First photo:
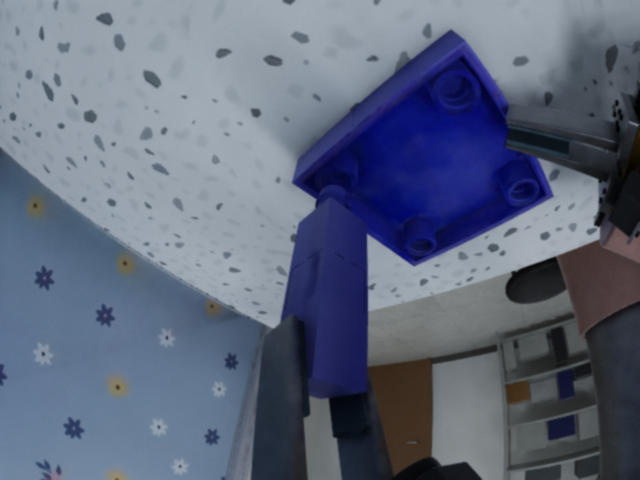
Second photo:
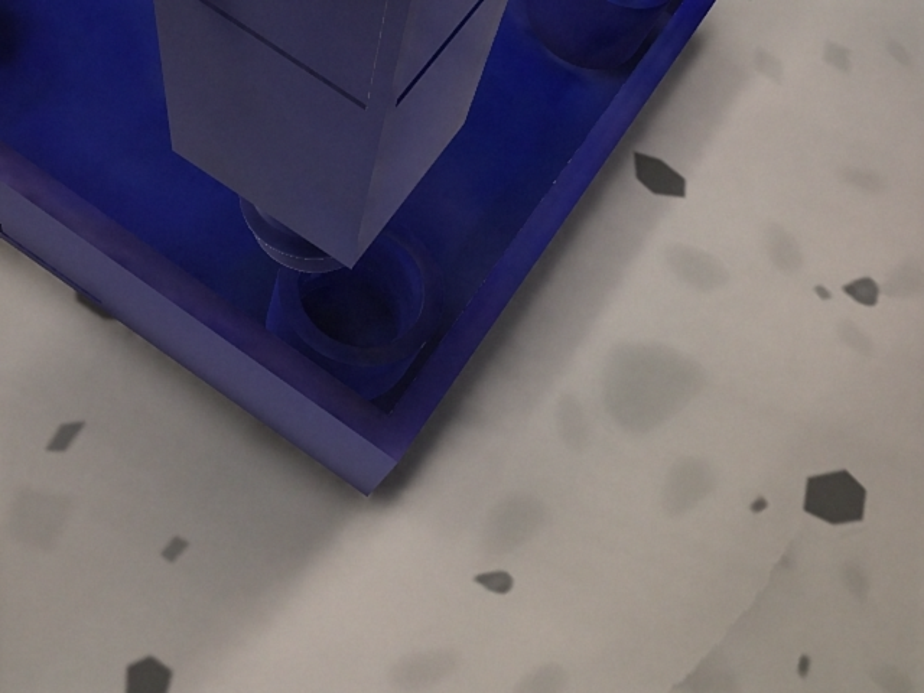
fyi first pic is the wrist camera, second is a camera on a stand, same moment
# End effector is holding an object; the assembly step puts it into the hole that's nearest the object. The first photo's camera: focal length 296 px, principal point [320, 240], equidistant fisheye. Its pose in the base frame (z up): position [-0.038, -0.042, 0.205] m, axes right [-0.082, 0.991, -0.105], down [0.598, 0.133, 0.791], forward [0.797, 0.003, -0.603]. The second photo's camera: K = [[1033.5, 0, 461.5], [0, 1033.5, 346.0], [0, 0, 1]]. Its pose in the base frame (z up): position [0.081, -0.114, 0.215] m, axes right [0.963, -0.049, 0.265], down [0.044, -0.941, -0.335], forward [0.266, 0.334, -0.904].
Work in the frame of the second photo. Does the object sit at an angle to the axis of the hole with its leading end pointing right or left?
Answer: right
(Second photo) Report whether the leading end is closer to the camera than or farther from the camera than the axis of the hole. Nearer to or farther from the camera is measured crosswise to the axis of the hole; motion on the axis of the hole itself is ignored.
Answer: closer
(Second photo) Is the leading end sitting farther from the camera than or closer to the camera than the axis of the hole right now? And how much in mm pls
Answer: 5.2 mm closer
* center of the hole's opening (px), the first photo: [336, 182]
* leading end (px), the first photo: [334, 196]
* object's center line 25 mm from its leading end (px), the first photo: [332, 222]
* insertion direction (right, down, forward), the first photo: [0.10, -0.79, 0.60]
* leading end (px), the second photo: [313, 218]
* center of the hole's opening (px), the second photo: [362, 287]
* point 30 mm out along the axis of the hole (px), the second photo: [393, 218]
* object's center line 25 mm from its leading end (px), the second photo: [323, 138]
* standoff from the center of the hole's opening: 29.3 mm
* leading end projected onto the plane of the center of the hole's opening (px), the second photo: [292, 286]
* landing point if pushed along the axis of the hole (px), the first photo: [337, 169]
